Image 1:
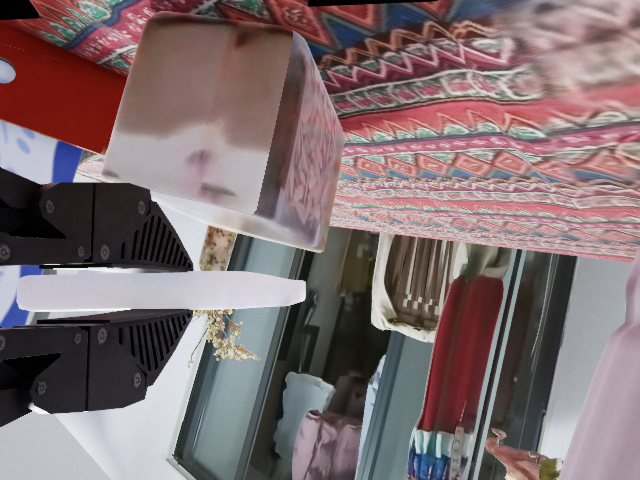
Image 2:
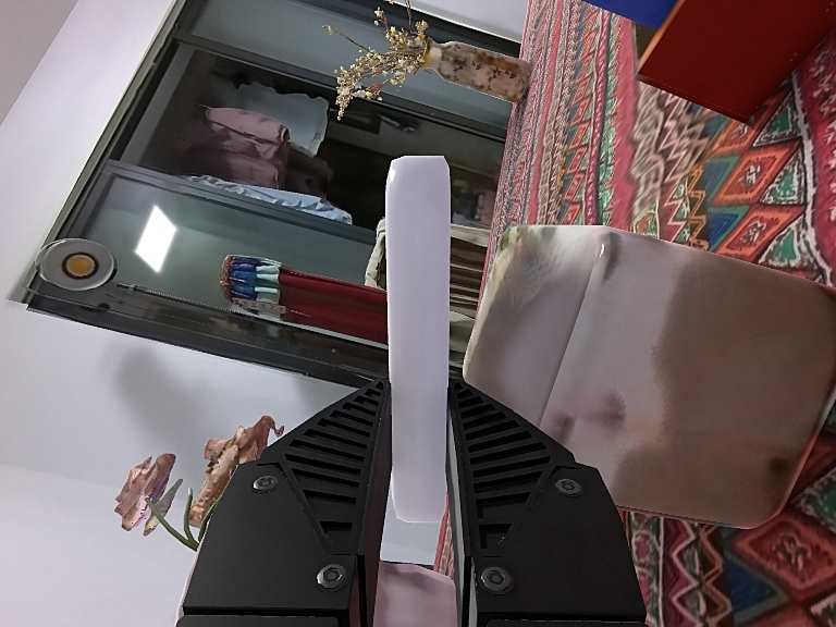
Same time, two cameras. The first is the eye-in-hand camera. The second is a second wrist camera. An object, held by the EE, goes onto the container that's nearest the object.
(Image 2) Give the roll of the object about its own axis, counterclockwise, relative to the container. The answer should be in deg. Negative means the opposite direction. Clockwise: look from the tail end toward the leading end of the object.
-4
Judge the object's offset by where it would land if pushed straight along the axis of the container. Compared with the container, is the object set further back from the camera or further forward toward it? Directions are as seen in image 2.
Further forward
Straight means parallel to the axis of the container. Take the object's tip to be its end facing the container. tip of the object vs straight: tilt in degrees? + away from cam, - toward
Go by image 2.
-5°
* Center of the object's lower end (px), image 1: (185, 276)
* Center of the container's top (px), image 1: (231, 222)
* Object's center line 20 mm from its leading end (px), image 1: (184, 307)
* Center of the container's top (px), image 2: (509, 325)
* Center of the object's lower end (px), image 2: (439, 282)
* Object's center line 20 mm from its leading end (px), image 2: (395, 282)
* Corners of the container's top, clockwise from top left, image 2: (503, 224), (614, 226), (519, 505), (459, 372)
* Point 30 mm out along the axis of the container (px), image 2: (451, 310)
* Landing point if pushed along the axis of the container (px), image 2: (526, 305)
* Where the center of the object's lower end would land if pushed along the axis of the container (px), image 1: (203, 213)
